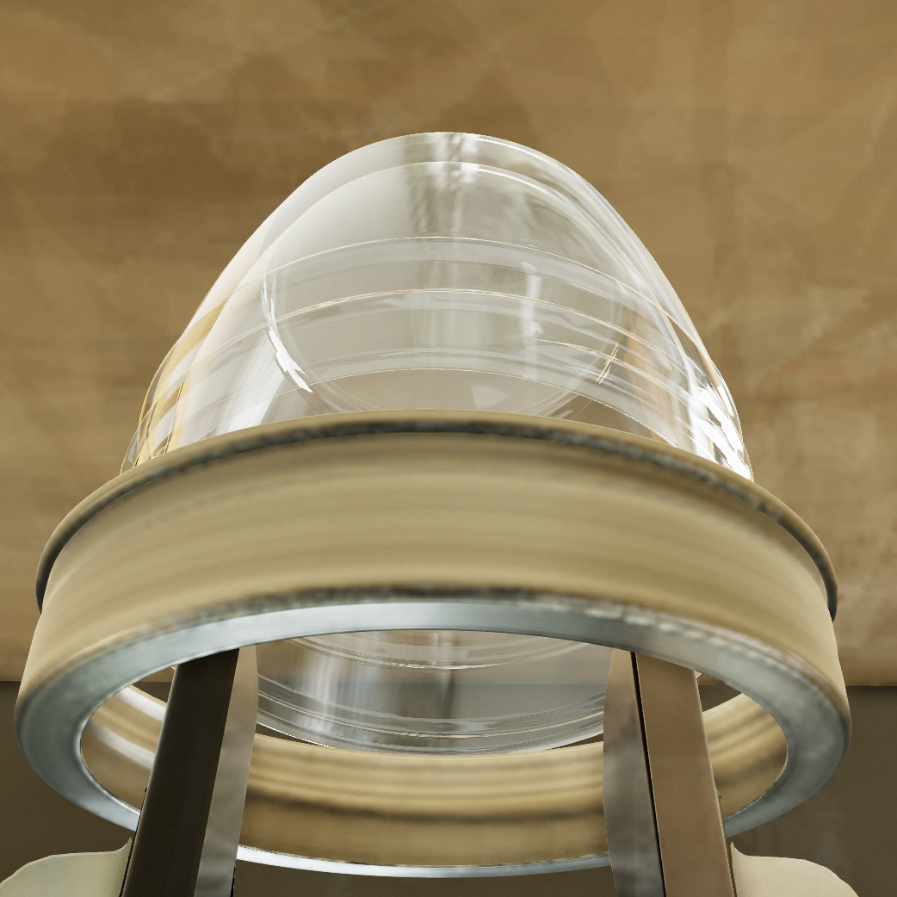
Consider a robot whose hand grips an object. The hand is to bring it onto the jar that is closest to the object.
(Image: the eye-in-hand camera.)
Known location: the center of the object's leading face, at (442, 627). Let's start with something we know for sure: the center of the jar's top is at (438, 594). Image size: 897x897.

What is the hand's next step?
Swing the object's tail end 11° toward the camera, pivoting on its leading end. Shift the object 11.5 mm away from the camera. Then push it straight on.
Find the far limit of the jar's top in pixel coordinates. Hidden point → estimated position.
(432, 763)
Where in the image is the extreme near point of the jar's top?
(446, 350)
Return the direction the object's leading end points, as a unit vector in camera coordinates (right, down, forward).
[-0.01, -0.79, 0.62]
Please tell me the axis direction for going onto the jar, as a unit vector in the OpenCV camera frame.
[-0.01, -0.65, 0.76]
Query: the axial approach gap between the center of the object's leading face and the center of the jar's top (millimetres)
13.6
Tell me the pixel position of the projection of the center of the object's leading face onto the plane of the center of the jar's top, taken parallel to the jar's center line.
(445, 536)
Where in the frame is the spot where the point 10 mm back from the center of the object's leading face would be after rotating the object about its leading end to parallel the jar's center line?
(439, 703)
